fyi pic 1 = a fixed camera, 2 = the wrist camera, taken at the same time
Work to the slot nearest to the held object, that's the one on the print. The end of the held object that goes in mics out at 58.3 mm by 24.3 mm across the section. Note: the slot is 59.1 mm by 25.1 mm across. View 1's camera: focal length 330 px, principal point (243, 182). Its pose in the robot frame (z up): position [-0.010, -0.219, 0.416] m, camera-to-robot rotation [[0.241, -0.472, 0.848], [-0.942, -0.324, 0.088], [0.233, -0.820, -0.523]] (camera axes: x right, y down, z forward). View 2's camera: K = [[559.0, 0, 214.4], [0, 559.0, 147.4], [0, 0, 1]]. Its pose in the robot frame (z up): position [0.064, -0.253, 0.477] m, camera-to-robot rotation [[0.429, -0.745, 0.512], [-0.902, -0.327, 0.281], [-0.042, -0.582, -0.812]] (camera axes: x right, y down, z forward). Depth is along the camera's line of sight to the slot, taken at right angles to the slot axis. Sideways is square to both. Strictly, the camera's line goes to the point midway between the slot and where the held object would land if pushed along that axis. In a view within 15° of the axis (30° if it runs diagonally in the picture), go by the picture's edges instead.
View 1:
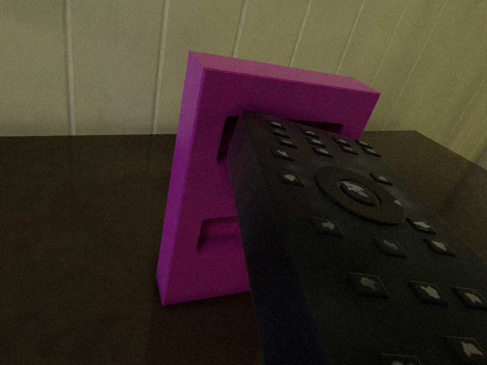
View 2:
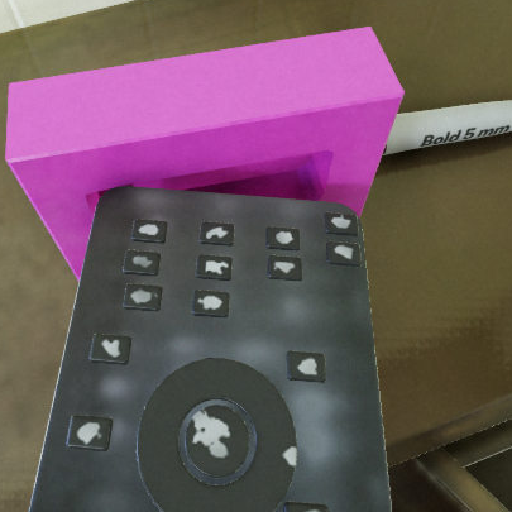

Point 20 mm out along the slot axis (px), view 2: (229, 272)
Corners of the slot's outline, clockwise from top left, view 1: (226, 113), (345, 123), (325, 169), (214, 168)
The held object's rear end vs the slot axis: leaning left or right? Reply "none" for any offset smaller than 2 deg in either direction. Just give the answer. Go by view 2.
Left
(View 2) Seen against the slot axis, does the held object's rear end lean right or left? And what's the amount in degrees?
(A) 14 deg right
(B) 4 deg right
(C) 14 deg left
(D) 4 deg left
C
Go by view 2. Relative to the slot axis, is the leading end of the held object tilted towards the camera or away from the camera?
Away
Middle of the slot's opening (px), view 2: (213, 198)
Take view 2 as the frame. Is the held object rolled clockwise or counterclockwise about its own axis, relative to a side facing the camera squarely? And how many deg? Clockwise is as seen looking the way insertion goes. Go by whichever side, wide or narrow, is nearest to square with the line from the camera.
2 deg clockwise
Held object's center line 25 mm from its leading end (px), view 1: (314, 179)
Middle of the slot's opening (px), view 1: (282, 145)
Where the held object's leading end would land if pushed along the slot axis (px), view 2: (221, 190)
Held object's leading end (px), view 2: (227, 216)
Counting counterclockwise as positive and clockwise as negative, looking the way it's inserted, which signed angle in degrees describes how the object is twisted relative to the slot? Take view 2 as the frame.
-5°
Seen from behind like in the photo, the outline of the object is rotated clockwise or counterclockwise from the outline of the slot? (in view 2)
clockwise
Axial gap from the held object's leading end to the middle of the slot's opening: 7.3 mm
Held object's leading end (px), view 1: (296, 148)
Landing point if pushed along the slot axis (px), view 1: (288, 139)
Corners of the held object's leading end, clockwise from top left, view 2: (109, 181), (352, 201), (330, 246), (118, 229)
